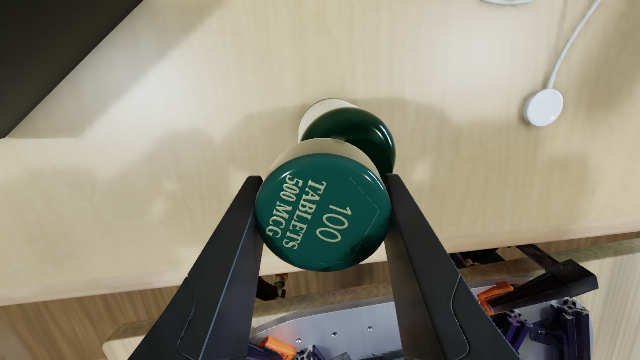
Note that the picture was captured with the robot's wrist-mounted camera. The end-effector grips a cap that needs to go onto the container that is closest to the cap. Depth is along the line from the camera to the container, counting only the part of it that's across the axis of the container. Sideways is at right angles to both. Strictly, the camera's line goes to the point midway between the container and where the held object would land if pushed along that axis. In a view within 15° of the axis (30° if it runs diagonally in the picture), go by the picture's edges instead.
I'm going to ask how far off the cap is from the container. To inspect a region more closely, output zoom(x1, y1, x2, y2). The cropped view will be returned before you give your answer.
zoom(230, 110, 460, 340)
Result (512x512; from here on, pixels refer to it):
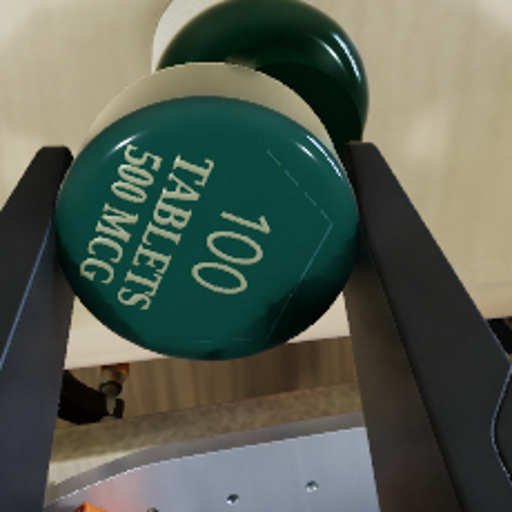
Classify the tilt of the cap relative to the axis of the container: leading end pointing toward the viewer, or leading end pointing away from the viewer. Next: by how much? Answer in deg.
Toward, 3°
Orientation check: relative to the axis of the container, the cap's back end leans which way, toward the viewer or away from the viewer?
Away
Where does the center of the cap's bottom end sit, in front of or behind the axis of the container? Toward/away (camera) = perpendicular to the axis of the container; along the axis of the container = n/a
In front
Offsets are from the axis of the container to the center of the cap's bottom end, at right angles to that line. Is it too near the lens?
Yes
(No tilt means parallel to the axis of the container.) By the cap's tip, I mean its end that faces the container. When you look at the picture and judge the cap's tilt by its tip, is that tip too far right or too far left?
The tip is too far right.
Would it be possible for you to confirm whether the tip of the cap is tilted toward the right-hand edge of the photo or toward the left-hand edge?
It is tilted toward the right-hand edge.
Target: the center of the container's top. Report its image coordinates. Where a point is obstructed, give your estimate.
(281, 143)
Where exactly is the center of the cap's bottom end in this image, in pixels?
(207, 185)
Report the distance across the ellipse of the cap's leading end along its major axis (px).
257 px
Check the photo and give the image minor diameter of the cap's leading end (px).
229 px
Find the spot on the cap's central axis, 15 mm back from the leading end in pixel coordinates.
(205, 237)
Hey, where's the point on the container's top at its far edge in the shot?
(307, 213)
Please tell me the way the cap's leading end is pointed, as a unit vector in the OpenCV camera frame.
[0.03, -0.41, 0.91]
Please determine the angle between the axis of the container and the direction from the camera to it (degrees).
21°
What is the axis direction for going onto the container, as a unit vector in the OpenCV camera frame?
[-0.06, -0.33, 0.94]
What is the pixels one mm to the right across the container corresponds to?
5.3
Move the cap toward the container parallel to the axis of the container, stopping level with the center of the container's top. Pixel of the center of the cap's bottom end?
(198, 141)
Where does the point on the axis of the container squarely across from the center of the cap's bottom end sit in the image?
(307, 187)
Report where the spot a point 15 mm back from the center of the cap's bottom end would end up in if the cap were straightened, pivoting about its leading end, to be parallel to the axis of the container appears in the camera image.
(216, 228)
